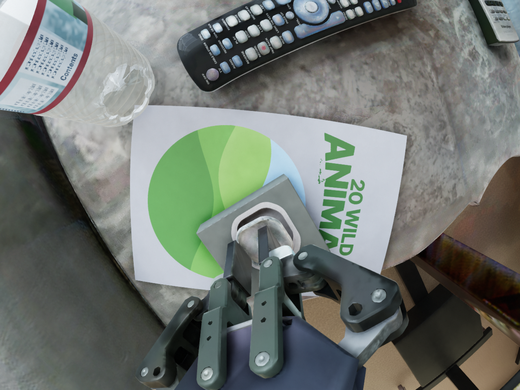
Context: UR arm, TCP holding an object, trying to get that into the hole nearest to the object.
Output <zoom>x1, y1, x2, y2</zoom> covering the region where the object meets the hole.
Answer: <zoom>190, 170, 310, 290</zoom>
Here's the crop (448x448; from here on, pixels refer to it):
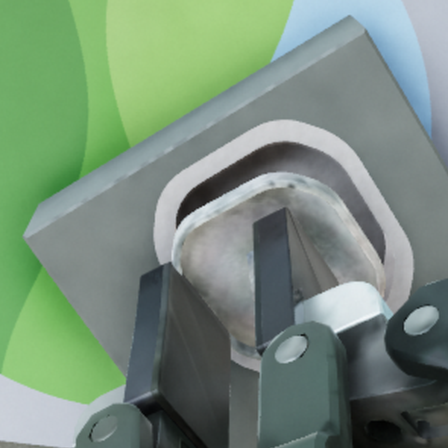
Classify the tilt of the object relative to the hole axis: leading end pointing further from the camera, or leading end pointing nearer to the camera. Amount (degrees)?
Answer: nearer, 15 deg
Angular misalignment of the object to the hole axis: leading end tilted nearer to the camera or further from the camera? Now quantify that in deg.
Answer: nearer, 15 deg
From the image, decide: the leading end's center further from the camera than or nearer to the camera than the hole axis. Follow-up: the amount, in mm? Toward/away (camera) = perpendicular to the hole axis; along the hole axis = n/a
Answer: nearer, 1 mm
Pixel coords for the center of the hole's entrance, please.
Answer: (285, 254)
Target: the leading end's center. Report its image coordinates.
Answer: (279, 267)
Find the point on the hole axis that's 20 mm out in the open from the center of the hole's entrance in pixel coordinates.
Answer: (294, 294)
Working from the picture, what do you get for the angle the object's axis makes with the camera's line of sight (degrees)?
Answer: 37 deg
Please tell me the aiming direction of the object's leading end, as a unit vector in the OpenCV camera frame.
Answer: [-0.08, -0.44, 0.89]
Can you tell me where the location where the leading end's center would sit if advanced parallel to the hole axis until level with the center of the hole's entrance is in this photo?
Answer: (276, 253)
